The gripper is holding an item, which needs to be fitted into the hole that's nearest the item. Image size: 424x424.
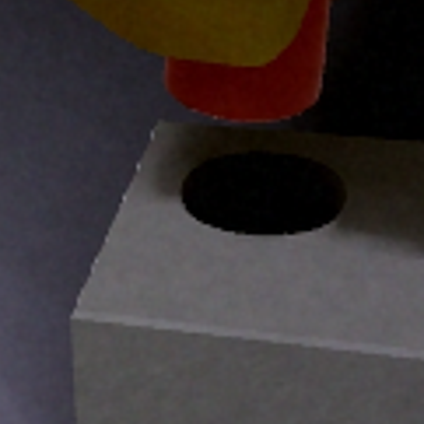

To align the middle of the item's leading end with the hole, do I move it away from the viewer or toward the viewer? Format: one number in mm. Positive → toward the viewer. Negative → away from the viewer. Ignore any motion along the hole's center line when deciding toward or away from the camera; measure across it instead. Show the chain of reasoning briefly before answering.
Leading end at [241, 87], hole at [262, 191]
Gap along the axis ≈ 10.1 mm
Pushed straight in, it lands at [236, 175]
Its miss has a component of 16.3 px away from the viewer
Scale that way ≈ 4.71 px/mm
Offset = 16.3 / 4.71 = 3.5 mm
So: 3.5
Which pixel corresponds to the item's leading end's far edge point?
[243, 52]
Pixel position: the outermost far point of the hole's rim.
[264, 151]
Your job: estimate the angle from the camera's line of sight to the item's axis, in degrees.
64°
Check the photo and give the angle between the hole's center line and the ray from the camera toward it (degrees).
60°
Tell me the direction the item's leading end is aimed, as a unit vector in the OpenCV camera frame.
[-0.03, 0.74, 0.67]
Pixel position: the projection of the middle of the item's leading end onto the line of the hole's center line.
[268, 103]
